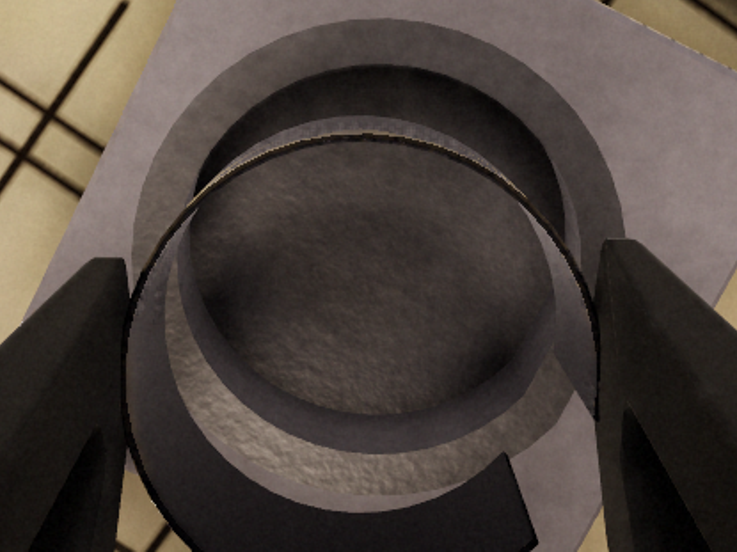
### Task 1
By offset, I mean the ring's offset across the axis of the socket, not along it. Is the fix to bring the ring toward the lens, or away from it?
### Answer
Toward the lens, 2.7 mm.

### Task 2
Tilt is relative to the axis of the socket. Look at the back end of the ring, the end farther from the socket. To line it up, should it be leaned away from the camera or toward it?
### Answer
Away

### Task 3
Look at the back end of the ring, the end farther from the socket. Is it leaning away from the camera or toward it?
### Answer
Toward it

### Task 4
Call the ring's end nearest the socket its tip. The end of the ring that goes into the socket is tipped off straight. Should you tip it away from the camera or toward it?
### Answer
toward

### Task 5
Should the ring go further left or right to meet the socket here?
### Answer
right

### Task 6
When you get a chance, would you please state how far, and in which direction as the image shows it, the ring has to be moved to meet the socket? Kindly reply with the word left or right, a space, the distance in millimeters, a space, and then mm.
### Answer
right 2.2 mm

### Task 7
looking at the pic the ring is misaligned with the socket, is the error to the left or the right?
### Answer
to the left
